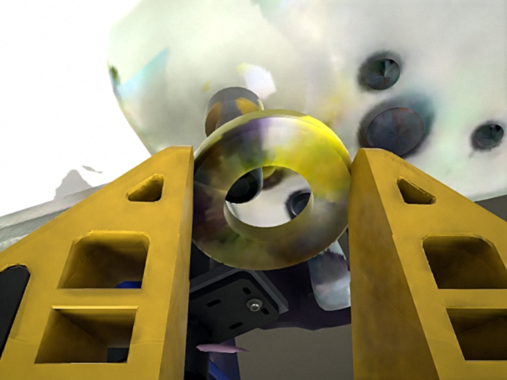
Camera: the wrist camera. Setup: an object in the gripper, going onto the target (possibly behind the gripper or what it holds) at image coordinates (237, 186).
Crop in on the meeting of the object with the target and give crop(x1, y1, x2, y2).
crop(150, 70, 400, 320)
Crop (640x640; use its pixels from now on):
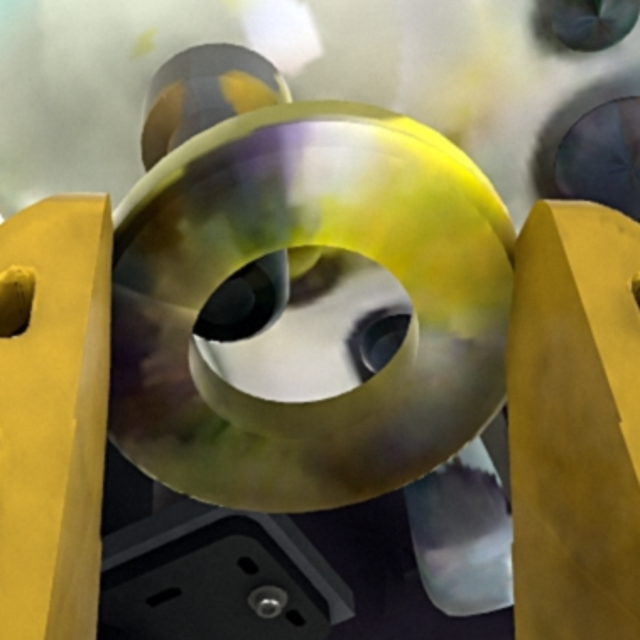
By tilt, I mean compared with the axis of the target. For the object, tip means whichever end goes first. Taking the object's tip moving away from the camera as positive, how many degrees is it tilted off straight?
6°
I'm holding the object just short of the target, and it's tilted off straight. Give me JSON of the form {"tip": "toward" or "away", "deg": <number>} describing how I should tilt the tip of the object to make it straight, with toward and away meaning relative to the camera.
{"tip": "toward", "deg": 6}
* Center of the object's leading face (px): (296, 307)
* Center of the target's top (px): (225, 299)
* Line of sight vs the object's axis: 32 degrees
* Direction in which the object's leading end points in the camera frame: [-0.04, -0.53, 0.85]
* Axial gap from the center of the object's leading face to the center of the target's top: 4 mm
